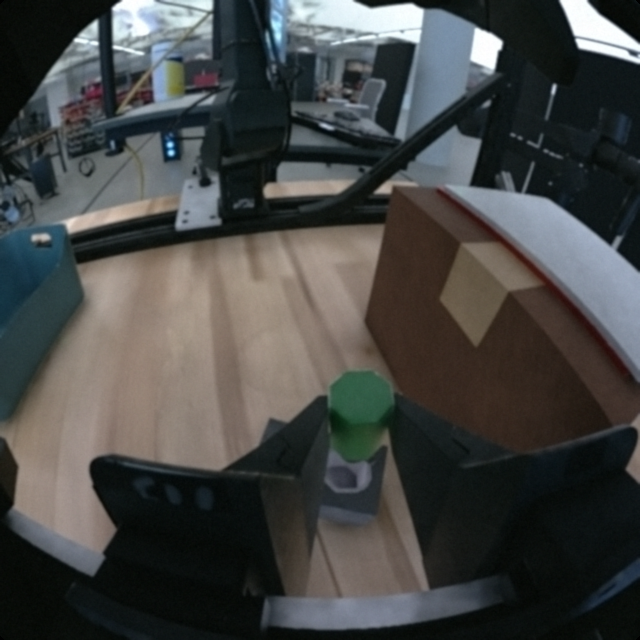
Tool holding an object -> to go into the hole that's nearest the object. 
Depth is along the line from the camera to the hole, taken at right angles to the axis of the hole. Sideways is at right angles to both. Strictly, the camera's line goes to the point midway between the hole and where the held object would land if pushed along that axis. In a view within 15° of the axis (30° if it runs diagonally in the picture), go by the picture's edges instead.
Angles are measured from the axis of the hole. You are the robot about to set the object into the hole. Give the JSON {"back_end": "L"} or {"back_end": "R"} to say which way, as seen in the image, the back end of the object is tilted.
{"back_end": "L"}
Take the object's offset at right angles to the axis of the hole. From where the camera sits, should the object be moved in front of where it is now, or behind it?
in front
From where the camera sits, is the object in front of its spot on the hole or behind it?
behind
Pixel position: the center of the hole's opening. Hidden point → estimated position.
[346, 468]
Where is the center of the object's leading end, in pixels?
[353, 450]
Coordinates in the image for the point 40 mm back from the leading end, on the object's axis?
[359, 405]
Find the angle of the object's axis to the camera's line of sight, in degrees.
22 degrees
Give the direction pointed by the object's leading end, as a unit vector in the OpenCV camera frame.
[0.04, 0.71, 0.70]
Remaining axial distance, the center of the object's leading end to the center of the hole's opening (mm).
22.3 mm
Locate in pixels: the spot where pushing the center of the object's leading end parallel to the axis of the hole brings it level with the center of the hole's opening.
[346, 465]
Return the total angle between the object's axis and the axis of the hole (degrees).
6 degrees
